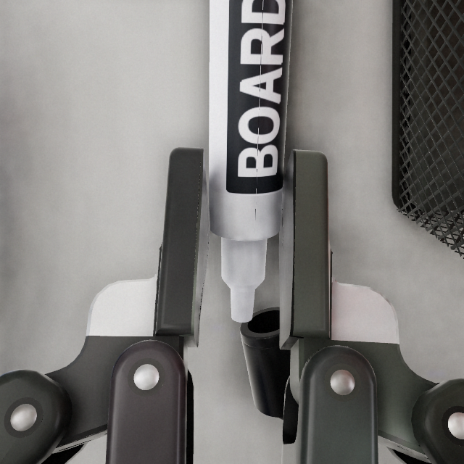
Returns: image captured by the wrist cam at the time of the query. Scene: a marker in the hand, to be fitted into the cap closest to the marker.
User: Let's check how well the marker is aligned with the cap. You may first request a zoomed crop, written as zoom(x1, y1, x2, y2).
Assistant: zoom(150, 220, 330, 400)
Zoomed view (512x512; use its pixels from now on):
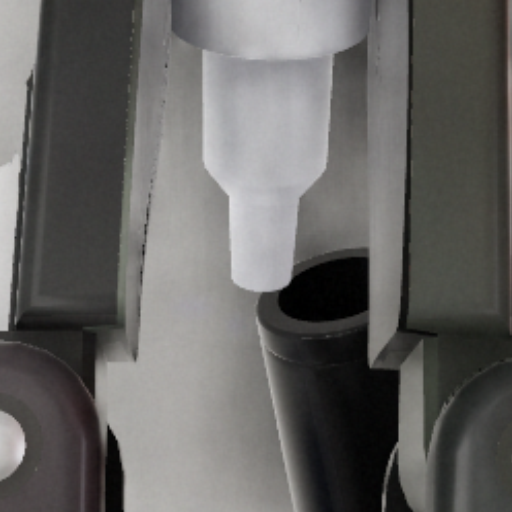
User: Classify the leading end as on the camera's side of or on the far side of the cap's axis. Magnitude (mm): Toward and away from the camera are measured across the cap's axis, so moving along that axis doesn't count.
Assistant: 2.1 mm to the camera's side
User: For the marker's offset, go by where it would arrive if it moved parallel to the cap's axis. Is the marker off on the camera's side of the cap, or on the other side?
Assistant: the camera's side
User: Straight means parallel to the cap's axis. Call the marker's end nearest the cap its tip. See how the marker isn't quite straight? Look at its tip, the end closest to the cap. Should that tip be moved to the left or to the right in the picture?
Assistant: Right
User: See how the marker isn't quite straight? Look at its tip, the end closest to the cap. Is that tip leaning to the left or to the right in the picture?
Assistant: Left
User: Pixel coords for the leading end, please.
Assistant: (261, 287)
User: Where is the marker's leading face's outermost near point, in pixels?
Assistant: (264, 302)
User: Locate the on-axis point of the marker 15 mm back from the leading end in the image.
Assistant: (265, 129)
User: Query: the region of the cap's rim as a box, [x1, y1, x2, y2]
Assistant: [278, 257, 396, 322]
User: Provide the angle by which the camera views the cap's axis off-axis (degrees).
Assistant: 61
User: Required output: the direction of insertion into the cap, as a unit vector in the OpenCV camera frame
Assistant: [0.25, 0.92, 0.30]
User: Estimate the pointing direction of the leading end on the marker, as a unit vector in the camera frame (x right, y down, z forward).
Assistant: [-0.02, 0.94, 0.33]
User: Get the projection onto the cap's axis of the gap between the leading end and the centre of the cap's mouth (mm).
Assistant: 3.2
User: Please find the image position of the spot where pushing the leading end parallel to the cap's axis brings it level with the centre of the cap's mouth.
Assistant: (270, 318)
